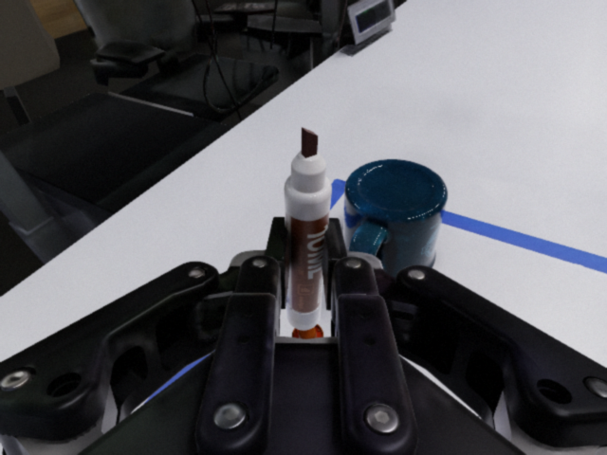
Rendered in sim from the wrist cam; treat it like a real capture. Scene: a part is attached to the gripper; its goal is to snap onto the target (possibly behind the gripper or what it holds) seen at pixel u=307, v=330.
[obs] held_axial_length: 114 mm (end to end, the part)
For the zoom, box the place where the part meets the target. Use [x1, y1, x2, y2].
[250, 260, 360, 370]
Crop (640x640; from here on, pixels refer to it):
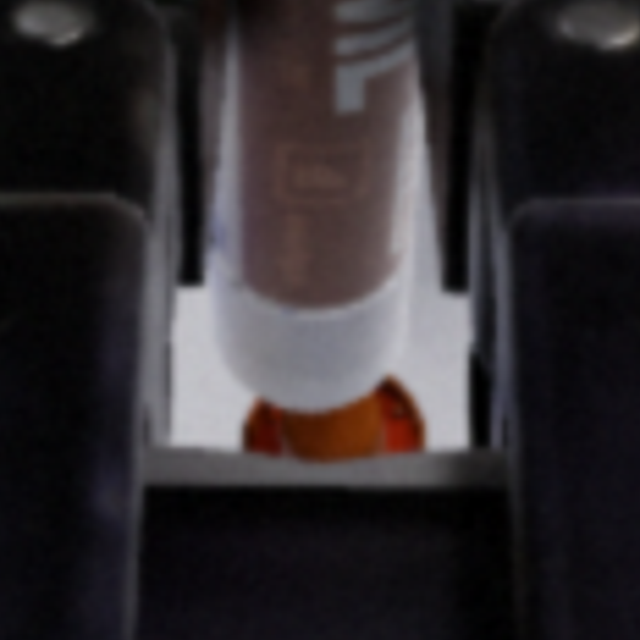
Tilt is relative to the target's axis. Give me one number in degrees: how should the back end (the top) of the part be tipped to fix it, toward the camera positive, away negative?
-3°
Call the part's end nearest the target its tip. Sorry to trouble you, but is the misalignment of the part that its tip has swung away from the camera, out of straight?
Yes
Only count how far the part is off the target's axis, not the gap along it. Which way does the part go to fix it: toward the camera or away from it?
Away from the camera, 1.6 mm.
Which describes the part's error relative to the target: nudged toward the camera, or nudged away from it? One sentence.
It's nudged toward the camera.
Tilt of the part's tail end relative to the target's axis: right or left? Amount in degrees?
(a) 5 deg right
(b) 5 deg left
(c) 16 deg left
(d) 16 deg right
a
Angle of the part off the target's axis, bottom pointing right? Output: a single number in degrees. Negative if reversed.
-5
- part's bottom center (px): (309, 324)
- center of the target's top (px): (329, 411)
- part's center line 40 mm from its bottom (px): (318, 62)
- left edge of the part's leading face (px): (212, 333)
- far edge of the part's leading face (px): (298, 241)
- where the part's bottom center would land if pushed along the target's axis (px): (323, 426)
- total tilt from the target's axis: 6 deg
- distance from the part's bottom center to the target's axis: 1.8 mm
